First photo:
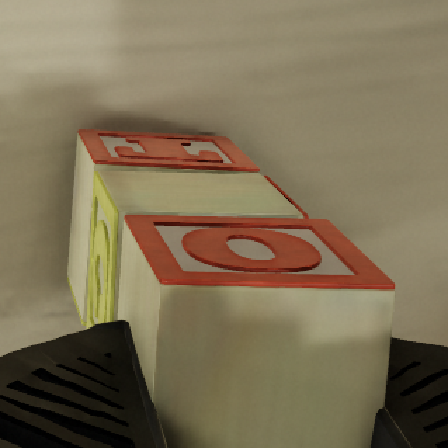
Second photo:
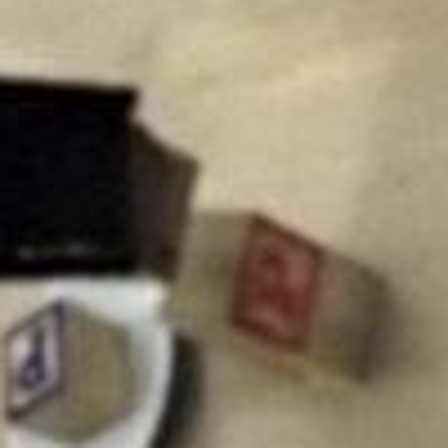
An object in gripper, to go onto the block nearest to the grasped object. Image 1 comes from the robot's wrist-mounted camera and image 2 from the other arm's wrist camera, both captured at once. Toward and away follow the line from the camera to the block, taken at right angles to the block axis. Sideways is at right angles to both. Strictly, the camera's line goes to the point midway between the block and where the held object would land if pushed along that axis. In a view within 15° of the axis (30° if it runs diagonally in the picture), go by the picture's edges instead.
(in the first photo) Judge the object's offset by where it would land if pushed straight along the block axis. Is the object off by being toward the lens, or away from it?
Toward the lens, 4 mm.
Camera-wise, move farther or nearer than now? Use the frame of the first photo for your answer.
Farther
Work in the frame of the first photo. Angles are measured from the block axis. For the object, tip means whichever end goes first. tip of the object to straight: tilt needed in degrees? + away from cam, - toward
+2°
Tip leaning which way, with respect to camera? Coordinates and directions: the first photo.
Toward the camera.
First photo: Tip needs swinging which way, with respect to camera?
Away from the camera.
